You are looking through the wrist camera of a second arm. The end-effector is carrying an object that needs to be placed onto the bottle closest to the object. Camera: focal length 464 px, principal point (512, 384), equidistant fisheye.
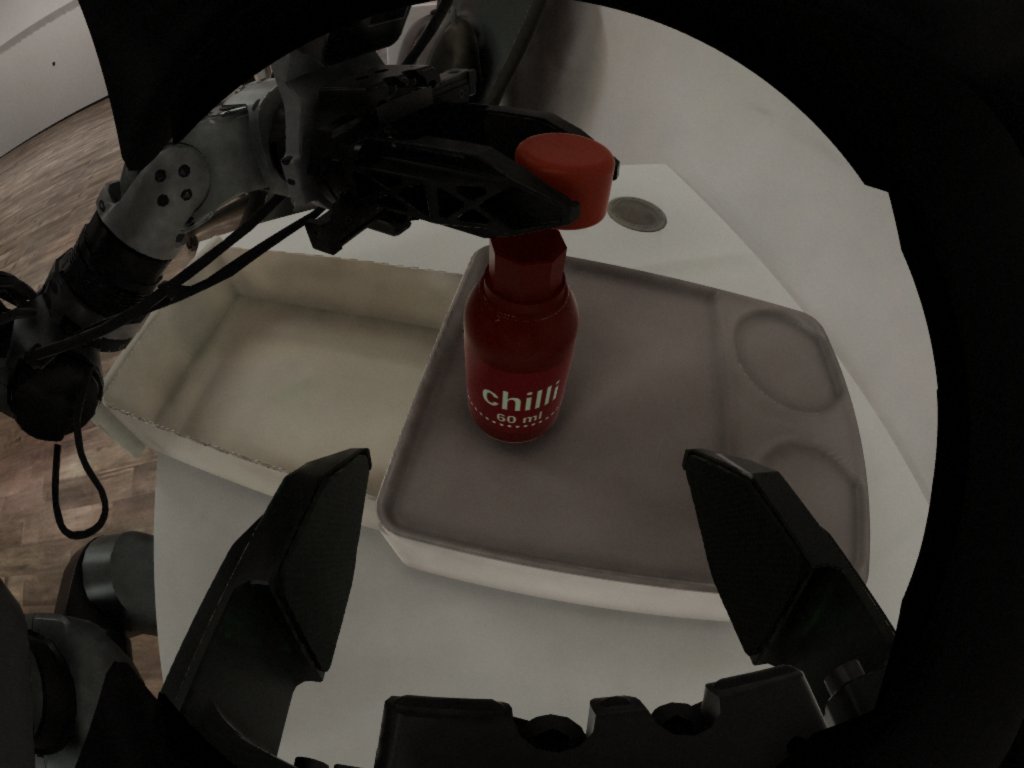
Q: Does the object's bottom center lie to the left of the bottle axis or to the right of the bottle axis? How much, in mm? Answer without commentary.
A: 9 mm right

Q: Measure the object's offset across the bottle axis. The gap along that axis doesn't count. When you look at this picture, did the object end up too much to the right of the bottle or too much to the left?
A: right

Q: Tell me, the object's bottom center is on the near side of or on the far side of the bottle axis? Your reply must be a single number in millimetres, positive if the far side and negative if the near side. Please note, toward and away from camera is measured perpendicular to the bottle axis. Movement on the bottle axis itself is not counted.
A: +11

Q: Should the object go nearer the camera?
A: Yes

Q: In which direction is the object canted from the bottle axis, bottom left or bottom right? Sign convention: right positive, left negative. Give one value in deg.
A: +0.9

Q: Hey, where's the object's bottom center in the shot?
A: (560, 204)

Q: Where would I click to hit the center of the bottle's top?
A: (528, 241)

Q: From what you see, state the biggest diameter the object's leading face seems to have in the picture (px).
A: 94

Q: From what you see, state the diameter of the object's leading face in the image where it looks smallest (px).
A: 47

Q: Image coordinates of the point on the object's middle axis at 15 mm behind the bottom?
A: (564, 164)

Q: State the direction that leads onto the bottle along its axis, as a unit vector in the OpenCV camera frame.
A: [-0.04, 0.58, 0.82]

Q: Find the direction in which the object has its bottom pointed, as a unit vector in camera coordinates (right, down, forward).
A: [-0.03, 0.59, 0.80]

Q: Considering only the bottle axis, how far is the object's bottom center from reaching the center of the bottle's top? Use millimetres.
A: 9 mm

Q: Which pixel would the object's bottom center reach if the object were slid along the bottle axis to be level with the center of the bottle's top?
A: (557, 226)

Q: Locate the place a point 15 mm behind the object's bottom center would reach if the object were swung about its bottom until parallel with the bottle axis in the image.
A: (565, 164)

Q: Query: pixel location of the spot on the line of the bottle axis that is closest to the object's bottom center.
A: (530, 219)
